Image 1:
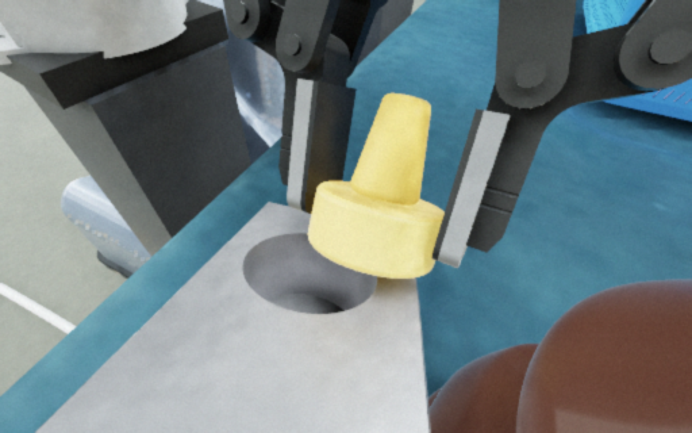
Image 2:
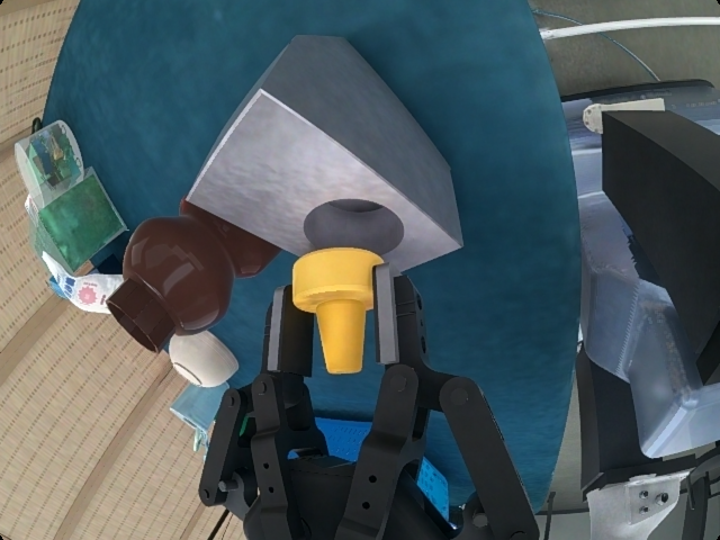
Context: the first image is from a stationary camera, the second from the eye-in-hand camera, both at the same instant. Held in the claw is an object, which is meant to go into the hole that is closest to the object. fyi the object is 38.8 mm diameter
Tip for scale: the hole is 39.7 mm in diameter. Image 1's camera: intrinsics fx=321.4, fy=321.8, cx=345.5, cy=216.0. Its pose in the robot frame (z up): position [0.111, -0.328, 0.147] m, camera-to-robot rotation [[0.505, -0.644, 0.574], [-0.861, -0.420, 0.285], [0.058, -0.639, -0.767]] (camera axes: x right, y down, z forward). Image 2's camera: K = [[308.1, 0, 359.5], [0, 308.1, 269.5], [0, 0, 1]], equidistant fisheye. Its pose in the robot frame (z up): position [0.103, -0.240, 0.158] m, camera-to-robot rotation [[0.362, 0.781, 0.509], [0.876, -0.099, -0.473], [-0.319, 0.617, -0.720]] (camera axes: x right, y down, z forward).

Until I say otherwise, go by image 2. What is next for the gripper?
Tilt the object's rear end 7° left and 8° towards the camera, pivoting on its leading end. Shift the object 4.9 mm right and 16.3 mm towards the camera. Then guide it straight in.

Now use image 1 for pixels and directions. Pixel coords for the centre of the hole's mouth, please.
(312, 266)

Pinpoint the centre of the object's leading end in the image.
(369, 250)

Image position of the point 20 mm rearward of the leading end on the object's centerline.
(385, 187)

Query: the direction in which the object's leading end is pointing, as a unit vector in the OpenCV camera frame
[-0.22, 0.94, 0.25]

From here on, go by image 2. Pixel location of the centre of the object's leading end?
(338, 265)

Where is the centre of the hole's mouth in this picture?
(353, 232)

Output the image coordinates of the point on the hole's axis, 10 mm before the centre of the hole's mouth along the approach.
(352, 254)

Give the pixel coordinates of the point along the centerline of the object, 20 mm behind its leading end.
(341, 311)

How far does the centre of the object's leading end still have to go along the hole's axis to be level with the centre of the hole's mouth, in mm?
6.0 mm

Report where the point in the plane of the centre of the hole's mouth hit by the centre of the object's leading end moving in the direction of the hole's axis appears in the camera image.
(339, 253)

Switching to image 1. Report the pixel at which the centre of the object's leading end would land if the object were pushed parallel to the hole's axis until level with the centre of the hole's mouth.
(365, 266)
